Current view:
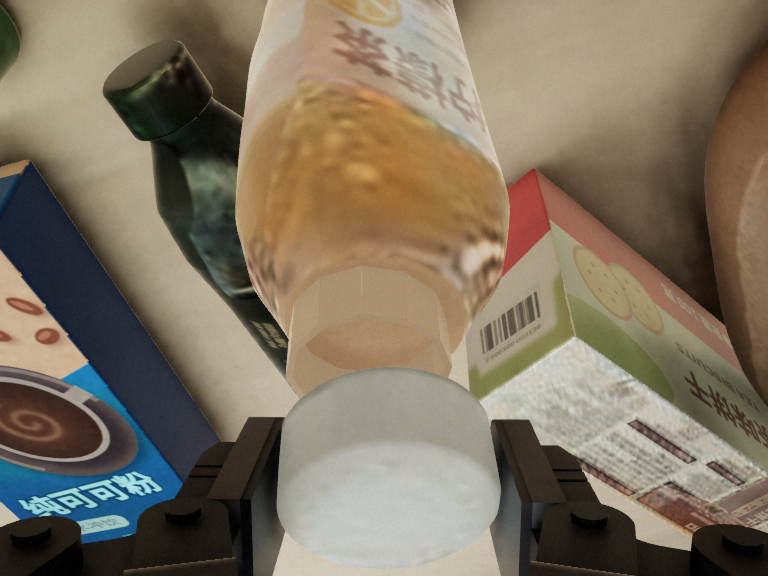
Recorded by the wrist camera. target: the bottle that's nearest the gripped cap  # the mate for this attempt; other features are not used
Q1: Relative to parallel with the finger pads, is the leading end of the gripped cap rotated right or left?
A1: left
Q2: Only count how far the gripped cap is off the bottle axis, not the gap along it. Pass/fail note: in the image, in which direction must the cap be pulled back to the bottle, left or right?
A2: Left
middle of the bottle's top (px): [368, 373]
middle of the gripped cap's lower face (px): [385, 435]
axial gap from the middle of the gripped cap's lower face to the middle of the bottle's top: 15 mm
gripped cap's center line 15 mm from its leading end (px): [389, 504]
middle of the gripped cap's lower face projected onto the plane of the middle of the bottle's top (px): [383, 373]
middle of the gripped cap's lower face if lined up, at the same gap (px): [368, 435]
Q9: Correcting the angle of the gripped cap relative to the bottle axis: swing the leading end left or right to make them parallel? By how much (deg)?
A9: right, 1.7 degrees
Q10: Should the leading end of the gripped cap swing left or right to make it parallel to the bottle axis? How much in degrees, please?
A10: right, 1.7 degrees
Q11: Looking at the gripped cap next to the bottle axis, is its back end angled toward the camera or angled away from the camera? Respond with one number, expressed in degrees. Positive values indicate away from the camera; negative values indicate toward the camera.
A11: -1.0
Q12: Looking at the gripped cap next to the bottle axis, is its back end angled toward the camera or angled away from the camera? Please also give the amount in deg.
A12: toward, 1.0 degrees
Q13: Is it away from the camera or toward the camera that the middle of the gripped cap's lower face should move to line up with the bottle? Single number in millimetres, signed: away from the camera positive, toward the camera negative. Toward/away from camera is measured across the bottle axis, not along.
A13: 0
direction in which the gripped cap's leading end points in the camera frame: [-0.05, -0.66, 0.75]
